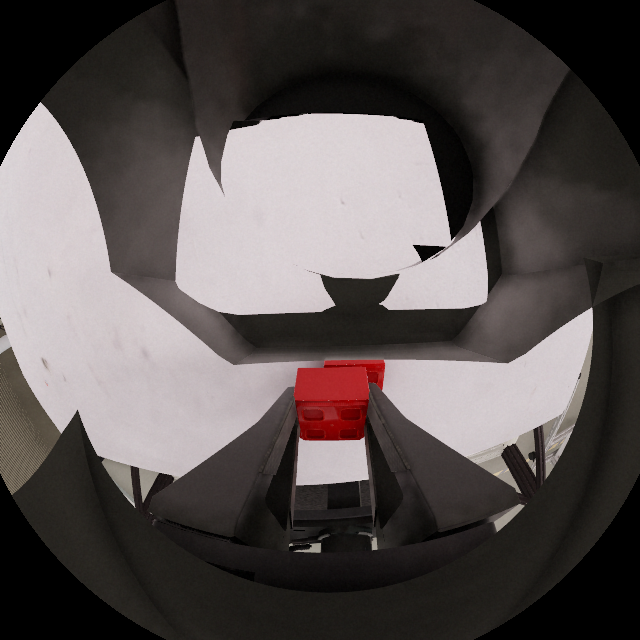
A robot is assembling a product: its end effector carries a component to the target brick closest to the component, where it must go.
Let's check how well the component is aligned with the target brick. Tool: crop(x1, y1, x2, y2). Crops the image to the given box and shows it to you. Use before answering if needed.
crop(220, 280, 410, 470)
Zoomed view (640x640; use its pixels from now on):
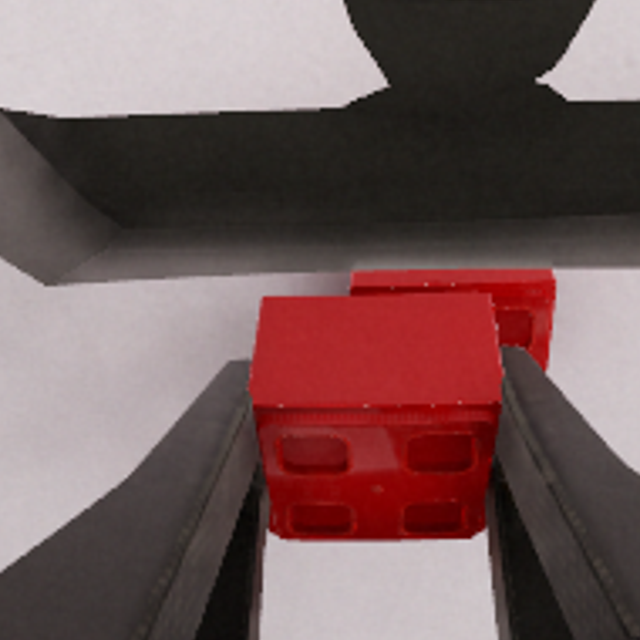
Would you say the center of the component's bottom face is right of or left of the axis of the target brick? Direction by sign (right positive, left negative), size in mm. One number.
-11.3
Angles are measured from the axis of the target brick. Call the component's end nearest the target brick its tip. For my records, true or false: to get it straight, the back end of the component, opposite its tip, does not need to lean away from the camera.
True
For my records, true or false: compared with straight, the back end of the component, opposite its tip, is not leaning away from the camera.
False
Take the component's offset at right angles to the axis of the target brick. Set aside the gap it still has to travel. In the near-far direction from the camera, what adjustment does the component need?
Move it farther from the camera.
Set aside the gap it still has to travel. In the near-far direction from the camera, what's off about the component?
It's too near the camera.
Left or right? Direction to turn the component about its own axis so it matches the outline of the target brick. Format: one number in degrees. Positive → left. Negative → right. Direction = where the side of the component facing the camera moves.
0.3
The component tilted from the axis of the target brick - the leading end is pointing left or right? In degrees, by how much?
right, 0.7°
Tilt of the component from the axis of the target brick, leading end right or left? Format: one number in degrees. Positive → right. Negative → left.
0.7
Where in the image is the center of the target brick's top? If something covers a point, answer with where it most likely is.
(452, 374)
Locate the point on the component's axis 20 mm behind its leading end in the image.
(377, 484)
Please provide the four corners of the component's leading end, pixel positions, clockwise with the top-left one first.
(259, 294), (491, 291), (474, 431), (279, 433)
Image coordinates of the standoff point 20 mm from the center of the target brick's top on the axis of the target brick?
(463, 464)
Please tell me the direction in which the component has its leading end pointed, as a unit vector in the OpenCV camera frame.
[0.03, -0.53, 0.84]
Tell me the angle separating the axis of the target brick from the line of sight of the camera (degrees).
39.1°
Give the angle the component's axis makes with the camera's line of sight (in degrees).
48.7°
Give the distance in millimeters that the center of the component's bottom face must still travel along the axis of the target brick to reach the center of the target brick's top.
5.3 mm
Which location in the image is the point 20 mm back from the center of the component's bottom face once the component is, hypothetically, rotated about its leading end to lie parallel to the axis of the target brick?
(376, 466)
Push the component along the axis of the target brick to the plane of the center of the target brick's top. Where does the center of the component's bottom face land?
(376, 349)
